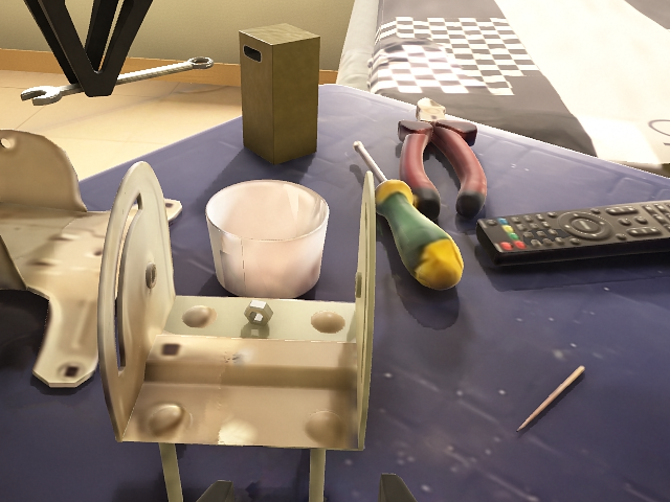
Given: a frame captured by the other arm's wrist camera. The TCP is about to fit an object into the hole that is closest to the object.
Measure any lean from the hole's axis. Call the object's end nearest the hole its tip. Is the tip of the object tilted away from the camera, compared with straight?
No
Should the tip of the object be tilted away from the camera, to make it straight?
Yes
